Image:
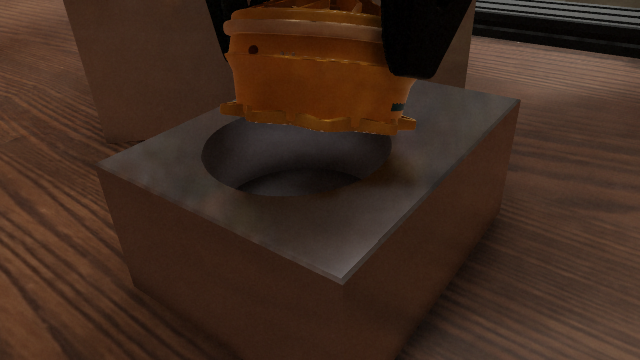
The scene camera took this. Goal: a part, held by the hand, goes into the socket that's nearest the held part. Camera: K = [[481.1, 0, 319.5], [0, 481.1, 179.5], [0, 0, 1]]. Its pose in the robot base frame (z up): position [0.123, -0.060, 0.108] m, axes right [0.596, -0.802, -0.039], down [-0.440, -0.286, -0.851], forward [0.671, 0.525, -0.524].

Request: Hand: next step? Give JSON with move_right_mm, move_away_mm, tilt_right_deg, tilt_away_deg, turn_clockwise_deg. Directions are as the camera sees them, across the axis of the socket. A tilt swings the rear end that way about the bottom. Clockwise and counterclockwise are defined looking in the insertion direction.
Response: {"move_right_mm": -6.3, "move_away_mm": 3.9, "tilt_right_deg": -8, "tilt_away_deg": -17, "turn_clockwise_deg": 0}
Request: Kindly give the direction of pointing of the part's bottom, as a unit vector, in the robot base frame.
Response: [-0.32, -0.08, -0.94]
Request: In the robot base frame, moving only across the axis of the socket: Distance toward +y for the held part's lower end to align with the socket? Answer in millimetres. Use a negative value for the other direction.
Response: 7.3
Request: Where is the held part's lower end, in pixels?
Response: [317, 120]
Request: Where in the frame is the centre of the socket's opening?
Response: [296, 143]
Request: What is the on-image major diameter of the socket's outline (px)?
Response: 191 px
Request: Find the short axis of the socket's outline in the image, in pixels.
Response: 88 px
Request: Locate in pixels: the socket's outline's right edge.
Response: [390, 138]
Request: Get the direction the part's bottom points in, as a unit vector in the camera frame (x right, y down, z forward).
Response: [-0.08, 0.97, 0.24]
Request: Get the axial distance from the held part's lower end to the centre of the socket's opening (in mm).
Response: 8.7 mm
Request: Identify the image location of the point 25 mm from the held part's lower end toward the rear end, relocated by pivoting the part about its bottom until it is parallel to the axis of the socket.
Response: [313, 24]
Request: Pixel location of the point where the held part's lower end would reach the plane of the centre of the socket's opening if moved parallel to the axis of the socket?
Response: [319, 149]
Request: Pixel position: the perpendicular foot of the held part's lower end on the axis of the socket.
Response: [294, 115]
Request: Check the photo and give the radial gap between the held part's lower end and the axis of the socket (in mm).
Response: 7.4 mm
